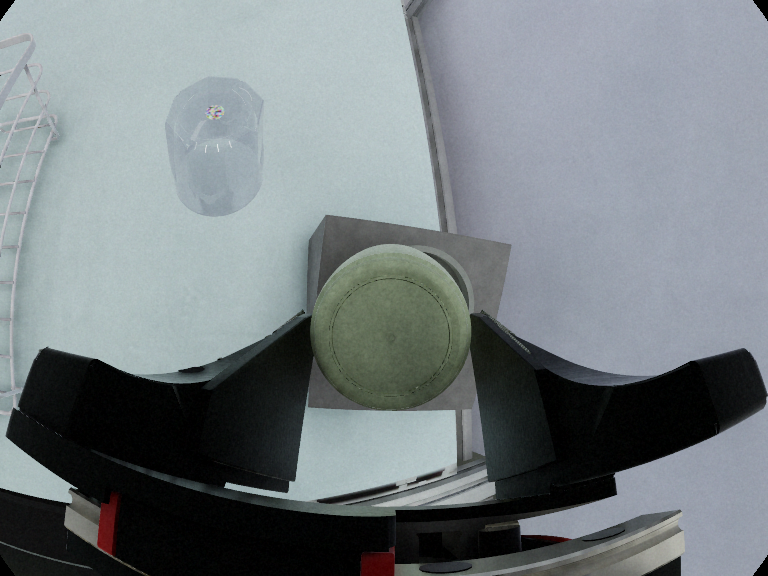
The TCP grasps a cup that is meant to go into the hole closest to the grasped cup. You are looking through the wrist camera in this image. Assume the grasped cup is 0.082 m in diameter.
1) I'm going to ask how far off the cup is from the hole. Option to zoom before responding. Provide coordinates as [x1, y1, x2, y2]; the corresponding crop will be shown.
[210, 210, 560, 560]
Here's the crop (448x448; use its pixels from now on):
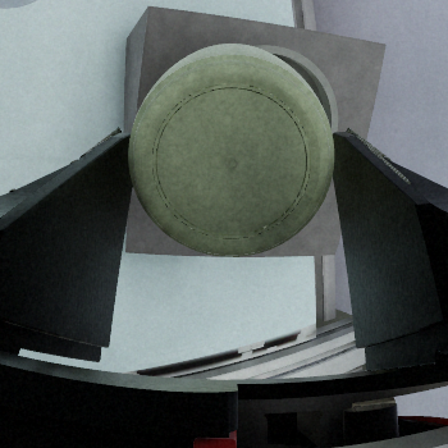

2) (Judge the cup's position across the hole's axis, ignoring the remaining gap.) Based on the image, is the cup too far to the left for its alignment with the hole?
Yes

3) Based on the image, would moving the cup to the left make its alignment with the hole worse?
Yes

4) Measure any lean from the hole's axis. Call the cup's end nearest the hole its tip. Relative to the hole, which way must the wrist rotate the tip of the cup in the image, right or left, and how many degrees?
Left, 12 degrees

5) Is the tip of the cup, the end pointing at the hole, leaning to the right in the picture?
Yes

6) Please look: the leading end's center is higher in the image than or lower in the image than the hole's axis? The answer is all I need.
higher

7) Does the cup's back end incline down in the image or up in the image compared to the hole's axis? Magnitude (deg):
up, 11 deg

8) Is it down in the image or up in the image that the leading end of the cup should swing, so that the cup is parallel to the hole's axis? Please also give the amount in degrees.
up, 11 deg

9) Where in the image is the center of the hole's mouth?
[261, 130]

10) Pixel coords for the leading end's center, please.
[231, 126]

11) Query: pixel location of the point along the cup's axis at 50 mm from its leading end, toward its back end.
[231, 140]

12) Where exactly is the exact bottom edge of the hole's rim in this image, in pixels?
[259, 199]

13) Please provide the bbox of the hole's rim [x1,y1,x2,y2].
[184, 53, 331, 199]

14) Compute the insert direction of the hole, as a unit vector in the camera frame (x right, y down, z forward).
[-0.19, -0.23, 0.96]

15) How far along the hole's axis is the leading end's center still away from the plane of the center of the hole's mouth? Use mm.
12 mm

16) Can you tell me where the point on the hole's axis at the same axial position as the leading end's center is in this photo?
[268, 137]

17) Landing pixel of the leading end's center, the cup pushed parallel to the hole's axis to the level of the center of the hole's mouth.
[226, 120]

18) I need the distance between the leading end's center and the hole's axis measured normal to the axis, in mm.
20 mm
